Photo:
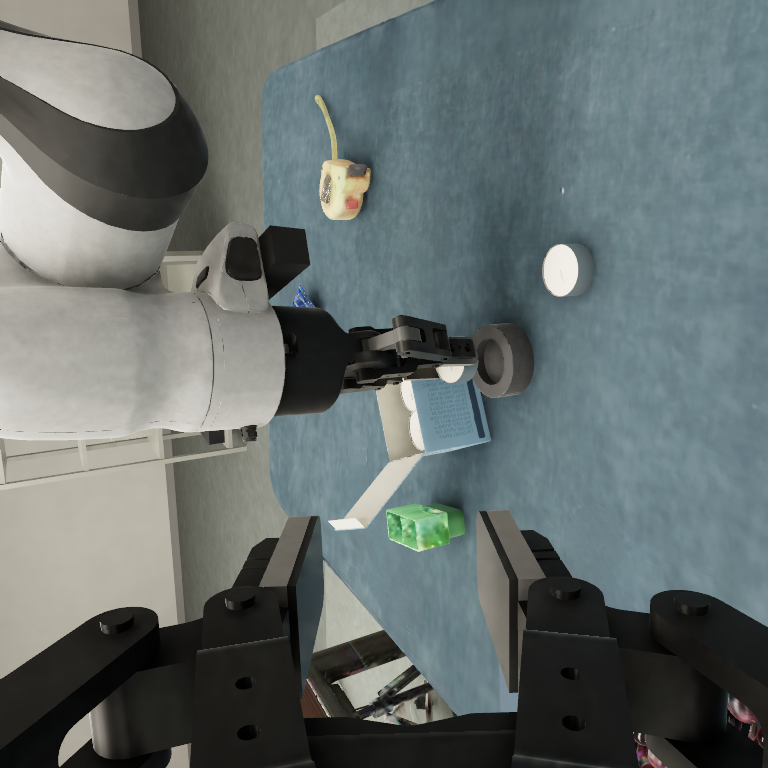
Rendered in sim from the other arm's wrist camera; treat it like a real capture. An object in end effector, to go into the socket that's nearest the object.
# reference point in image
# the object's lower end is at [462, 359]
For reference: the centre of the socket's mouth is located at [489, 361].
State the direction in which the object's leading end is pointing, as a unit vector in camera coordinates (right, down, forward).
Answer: [0.81, -0.07, 0.58]
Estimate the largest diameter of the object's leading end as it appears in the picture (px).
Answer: 46
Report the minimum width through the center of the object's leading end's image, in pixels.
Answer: 31
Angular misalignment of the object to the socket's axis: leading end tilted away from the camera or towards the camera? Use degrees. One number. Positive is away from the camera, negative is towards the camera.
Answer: 8
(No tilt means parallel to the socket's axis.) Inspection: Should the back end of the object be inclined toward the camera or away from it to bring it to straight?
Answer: The back end should be inclined 8° away from the camera.
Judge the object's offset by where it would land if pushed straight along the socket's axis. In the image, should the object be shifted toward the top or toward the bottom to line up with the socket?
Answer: Toward the bottom
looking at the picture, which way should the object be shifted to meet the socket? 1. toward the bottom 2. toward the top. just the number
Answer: 1
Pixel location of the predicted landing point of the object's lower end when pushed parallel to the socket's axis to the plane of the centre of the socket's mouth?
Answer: [490, 355]
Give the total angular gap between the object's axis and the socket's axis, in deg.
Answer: 8
